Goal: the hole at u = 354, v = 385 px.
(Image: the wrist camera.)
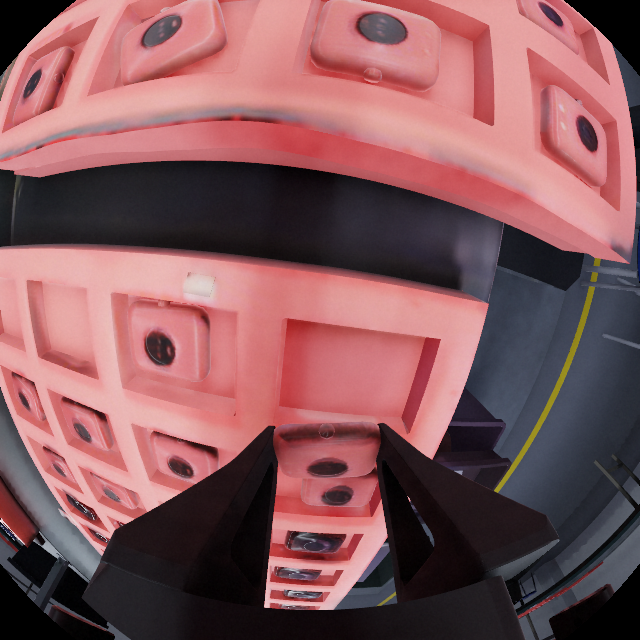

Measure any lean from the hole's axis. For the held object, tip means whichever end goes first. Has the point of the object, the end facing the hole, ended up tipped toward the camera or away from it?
Toward the camera
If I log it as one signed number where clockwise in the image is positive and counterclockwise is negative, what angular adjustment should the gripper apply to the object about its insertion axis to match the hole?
10°
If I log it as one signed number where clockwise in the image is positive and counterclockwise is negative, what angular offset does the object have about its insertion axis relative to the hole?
-10°
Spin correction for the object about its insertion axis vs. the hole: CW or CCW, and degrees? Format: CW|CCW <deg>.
CW 10
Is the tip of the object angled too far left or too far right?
Too far right
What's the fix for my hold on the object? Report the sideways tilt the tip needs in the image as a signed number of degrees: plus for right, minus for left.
-2°
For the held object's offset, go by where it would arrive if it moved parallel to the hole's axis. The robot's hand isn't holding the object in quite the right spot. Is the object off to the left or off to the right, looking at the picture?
It's off to the left.
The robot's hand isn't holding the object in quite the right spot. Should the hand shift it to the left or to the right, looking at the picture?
It should shift it to the right.
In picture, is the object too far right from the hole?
No
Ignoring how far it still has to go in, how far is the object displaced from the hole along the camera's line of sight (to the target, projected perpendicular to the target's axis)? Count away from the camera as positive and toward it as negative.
+23.3 mm
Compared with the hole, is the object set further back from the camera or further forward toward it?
Further back
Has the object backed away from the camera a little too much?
Yes
